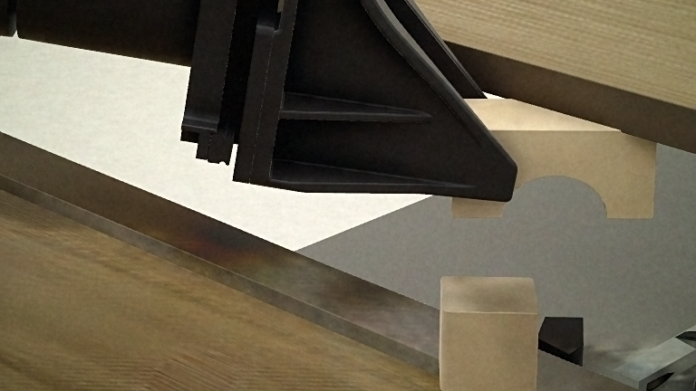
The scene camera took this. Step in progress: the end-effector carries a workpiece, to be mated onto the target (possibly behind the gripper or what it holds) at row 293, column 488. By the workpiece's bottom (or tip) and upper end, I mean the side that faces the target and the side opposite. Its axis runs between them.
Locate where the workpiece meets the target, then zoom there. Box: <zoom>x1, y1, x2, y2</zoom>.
<zoom>336, 31, 696, 391</zoom>
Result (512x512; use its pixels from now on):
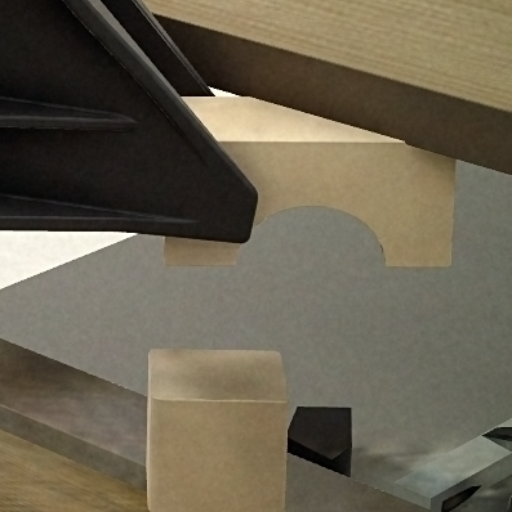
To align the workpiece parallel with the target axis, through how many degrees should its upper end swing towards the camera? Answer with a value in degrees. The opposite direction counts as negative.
0
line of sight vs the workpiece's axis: 68°
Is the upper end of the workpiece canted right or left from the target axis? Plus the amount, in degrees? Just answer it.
0°
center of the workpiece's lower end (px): (303, 242)
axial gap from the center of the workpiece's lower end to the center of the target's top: 3.33 cm
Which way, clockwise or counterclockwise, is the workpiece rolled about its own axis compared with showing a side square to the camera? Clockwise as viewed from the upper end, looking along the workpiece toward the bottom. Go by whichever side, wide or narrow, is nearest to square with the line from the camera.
counterclockwise
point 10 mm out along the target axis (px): (218, 332)
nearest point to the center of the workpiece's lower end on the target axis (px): (221, 236)
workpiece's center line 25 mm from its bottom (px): (306, 135)
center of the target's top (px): (217, 373)
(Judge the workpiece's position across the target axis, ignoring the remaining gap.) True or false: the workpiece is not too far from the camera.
True
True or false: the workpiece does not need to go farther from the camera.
False
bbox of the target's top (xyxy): [147, 347, 289, 400]
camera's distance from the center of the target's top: 71.2 cm
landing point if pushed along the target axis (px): (297, 380)
